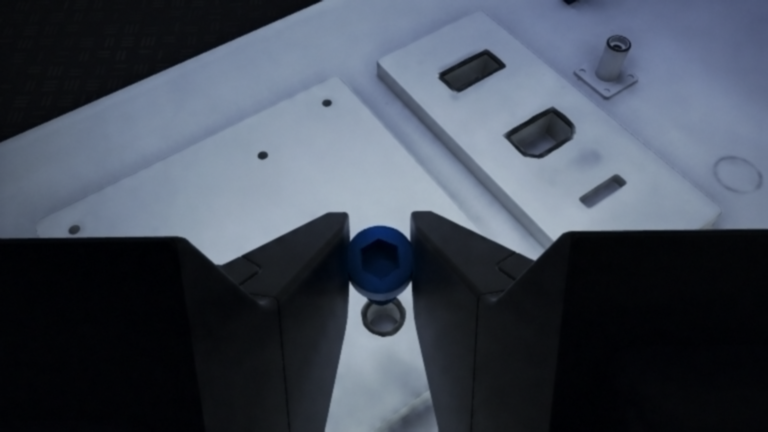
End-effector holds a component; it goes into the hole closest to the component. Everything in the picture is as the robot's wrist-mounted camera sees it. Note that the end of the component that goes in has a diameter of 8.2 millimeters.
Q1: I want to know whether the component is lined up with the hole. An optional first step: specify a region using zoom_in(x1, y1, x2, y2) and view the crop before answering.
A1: zoom_in(220, 150, 490, 420)
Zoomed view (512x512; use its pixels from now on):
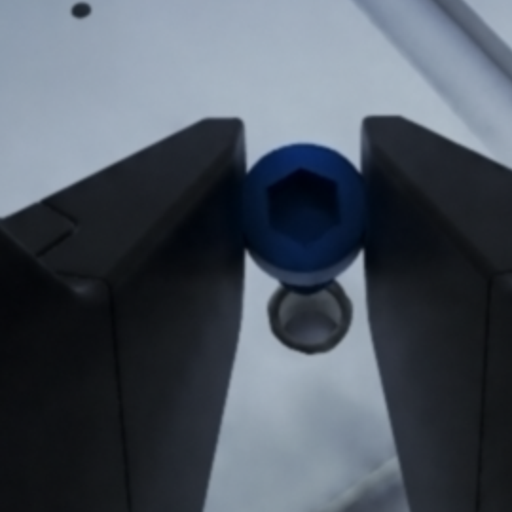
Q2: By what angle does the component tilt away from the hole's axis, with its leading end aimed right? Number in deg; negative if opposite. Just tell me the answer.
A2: 0
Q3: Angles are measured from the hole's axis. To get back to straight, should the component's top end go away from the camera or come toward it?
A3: Away
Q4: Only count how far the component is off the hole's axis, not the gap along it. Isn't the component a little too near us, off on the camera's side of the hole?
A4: Yes
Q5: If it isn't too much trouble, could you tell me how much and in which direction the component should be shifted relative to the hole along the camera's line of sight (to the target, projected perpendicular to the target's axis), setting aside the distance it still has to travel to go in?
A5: 6.3 mm away from the camera
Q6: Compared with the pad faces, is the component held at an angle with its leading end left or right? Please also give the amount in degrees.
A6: 0°
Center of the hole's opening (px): (309, 312)
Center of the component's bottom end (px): (305, 260)
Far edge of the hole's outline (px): (308, 283)
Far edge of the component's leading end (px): (303, 226)
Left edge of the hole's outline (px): (278, 313)
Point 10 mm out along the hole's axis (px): (308, 283)
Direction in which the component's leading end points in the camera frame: [0.00, 0.30, 0.95]
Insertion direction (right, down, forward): [0.02, 0.54, 0.84]
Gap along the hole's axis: 30.2 mm
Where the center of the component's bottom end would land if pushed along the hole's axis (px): (309, 353)
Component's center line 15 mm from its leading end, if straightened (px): (302, 199)
